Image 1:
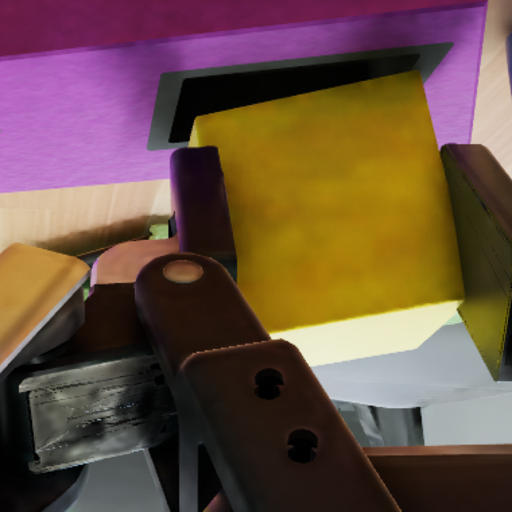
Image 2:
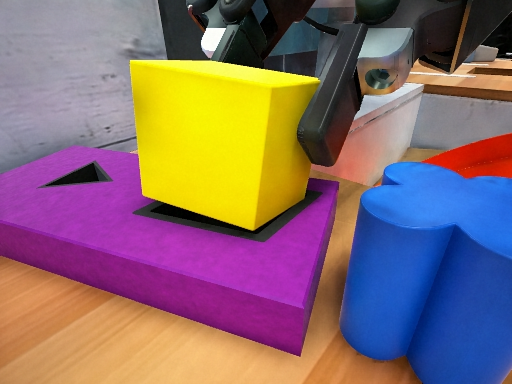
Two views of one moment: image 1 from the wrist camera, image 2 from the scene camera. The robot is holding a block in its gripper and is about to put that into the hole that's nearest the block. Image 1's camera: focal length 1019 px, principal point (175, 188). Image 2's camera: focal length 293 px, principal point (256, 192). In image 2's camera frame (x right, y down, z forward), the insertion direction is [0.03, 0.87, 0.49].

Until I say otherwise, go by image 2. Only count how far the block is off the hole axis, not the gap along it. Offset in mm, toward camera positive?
3.5 mm

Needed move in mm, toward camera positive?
-3.5 mm
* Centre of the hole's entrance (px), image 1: (282, 102)
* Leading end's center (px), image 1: (289, 131)
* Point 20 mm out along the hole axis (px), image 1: (287, 207)
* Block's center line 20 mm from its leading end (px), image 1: (307, 232)
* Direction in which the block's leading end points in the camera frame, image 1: [-0.12, -0.91, 0.40]
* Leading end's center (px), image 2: (227, 197)
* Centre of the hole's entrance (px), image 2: (231, 202)
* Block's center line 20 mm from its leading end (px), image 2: (231, 141)
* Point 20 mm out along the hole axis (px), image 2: (227, 149)
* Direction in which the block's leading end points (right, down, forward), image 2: [-0.11, 0.87, 0.48]
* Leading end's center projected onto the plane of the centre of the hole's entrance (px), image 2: (228, 207)
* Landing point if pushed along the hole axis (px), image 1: (288, 110)

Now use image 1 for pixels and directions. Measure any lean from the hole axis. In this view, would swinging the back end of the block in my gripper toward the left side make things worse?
No

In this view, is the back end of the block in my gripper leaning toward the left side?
No

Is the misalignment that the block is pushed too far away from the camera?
Yes

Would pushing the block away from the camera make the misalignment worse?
Yes
